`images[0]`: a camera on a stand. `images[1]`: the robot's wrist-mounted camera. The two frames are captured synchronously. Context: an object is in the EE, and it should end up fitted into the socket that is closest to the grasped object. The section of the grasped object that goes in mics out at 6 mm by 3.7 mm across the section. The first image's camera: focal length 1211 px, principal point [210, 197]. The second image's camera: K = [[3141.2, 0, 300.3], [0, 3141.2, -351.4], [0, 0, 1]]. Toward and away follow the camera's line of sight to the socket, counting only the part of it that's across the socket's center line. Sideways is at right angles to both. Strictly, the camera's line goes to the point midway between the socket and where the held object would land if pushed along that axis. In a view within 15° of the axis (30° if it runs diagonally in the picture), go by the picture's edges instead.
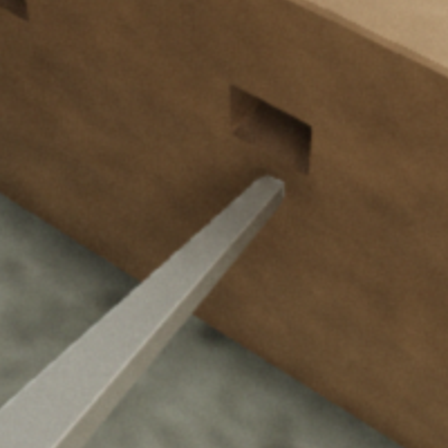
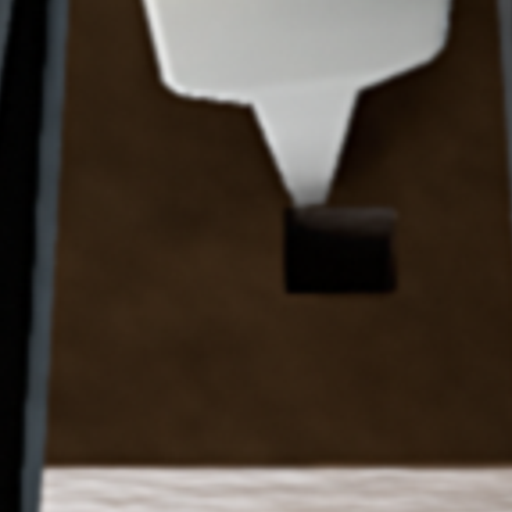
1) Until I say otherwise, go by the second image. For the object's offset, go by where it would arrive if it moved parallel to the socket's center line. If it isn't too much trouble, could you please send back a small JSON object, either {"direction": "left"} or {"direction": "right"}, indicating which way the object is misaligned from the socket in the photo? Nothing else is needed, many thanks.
{"direction": "left"}
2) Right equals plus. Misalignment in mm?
-2.9 mm
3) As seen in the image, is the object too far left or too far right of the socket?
Too far left
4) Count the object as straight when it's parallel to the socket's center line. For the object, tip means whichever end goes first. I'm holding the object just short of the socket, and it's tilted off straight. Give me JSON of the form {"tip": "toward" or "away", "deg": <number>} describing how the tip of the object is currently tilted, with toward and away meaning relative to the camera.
{"tip": "away", "deg": 5}
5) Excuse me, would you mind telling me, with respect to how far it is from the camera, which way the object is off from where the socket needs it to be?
Too far from the camera
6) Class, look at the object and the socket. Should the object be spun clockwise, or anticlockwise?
clockwise
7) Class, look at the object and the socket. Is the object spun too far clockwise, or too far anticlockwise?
anticlockwise
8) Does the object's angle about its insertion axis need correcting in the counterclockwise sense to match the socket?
No.
